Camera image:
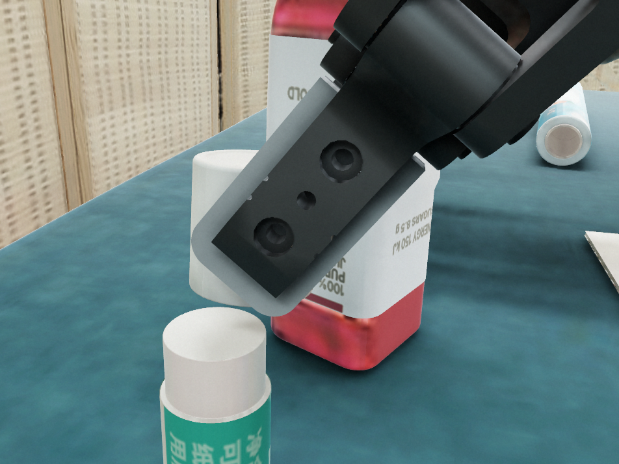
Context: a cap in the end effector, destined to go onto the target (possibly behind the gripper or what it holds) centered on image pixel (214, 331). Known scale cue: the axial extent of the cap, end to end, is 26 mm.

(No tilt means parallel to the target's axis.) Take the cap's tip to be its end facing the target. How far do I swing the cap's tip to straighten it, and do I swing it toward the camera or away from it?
7°, away from the camera
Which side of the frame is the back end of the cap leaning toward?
Right
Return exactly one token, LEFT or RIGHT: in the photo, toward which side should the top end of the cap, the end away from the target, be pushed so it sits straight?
LEFT
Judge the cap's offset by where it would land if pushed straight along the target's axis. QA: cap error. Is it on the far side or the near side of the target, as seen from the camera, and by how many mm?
Near side, 2.7 mm
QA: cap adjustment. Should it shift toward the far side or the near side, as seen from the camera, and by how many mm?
Far side, 2.7 mm
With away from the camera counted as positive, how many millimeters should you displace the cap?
2.7 mm
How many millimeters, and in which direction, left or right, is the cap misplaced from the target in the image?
7.8 mm, right
